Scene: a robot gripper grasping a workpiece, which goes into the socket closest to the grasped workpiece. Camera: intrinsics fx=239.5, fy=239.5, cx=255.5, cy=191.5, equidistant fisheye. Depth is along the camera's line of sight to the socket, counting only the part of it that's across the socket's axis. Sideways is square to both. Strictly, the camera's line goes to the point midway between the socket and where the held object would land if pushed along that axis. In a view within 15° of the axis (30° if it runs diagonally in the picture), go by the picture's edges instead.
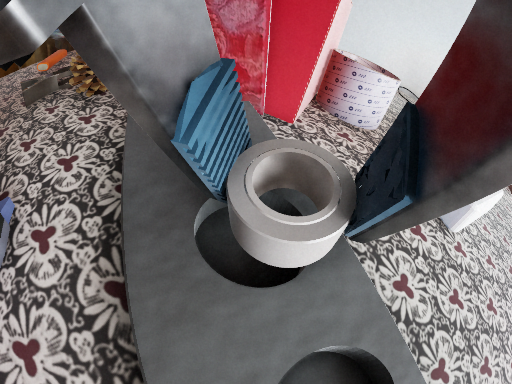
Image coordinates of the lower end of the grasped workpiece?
(286, 215)

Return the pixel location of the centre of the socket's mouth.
(255, 230)

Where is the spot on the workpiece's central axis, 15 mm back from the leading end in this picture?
(292, 188)

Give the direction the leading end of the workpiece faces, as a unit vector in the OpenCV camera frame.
[-0.03, 0.61, 0.79]

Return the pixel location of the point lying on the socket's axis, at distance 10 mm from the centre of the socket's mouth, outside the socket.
(262, 213)

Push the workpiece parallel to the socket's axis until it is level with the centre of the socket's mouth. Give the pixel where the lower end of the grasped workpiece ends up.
(280, 226)

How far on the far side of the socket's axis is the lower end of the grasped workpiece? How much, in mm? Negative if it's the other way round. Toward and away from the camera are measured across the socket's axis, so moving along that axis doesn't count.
6.6

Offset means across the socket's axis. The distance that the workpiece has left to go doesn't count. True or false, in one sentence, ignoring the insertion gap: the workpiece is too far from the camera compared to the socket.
True, it is too far from the camera.

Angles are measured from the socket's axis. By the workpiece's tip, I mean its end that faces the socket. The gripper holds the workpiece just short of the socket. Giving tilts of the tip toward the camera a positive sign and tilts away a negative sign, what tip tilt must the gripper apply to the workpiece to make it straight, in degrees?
+11°

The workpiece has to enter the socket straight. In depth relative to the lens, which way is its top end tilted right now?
Toward the lens
